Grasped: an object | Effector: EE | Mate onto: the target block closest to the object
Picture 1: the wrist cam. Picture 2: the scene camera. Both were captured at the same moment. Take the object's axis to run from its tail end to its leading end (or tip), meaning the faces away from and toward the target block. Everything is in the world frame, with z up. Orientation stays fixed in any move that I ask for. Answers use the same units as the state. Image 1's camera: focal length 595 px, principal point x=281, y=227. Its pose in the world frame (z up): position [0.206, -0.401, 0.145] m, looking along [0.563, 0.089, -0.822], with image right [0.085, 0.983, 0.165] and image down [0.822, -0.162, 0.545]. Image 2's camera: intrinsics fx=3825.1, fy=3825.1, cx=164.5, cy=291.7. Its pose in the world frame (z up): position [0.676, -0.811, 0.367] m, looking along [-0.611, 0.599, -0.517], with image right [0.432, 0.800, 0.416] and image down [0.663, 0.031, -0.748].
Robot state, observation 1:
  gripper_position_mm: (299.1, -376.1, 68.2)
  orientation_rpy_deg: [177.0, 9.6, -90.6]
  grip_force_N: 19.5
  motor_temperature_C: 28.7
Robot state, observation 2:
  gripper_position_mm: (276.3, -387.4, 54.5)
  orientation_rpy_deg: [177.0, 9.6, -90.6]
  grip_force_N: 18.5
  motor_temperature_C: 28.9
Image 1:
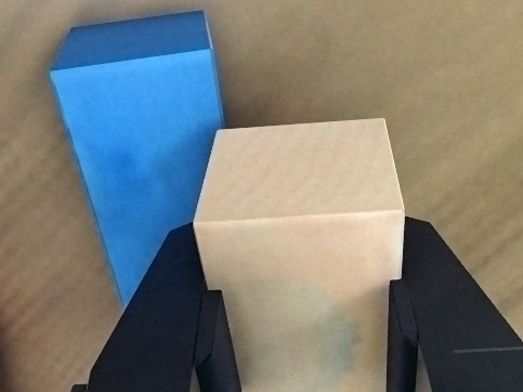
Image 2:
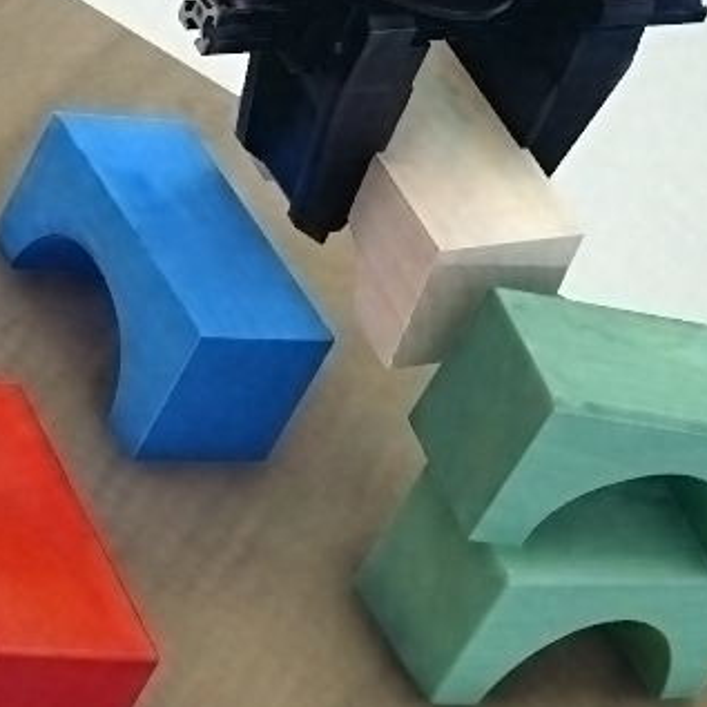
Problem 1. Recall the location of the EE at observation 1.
(299.1, -376.1, 68.2)
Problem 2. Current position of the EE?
(276.3, -387.4, 54.5)
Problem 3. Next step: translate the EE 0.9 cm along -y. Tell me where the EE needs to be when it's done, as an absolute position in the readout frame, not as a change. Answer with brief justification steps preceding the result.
Now at (276.3, -387.4, 54.5)
Move by (0.0, -9.0, 0.0)
x: 276.3 + 0.0 = 276.3
y: -387.4 - 9.0 = -396.4
z: 54.5 + 0.0 = 54.5
Answer: (276.3, -396.4, 54.5)
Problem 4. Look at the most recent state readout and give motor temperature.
28.9 C
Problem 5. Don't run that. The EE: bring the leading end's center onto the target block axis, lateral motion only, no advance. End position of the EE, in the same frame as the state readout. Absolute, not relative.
(263.4, -415.4, 54.5)
